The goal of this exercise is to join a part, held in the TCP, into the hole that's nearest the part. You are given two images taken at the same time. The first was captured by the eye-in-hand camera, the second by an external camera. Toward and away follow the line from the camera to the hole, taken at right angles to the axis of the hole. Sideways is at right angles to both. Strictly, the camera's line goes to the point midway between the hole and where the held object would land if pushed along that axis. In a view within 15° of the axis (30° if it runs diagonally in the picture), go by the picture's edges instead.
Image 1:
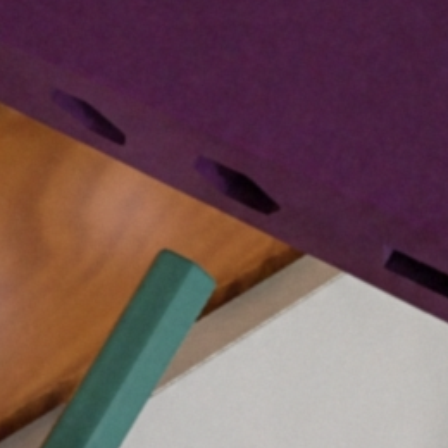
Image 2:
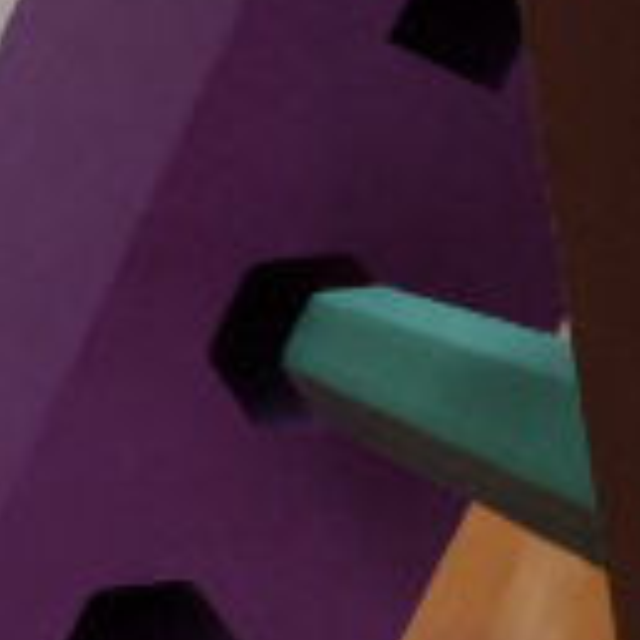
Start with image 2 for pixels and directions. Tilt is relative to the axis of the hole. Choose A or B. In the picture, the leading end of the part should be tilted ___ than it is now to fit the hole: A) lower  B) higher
B
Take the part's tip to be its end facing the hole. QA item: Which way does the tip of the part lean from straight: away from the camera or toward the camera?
The tip leans 7° away from the camera.
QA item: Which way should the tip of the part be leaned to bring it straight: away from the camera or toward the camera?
The tip should be leaned 7° toward the camera.
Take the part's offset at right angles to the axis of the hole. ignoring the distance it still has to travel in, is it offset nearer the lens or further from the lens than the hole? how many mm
nearer the lens, 2.8 mm
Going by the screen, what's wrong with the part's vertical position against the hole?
It's high
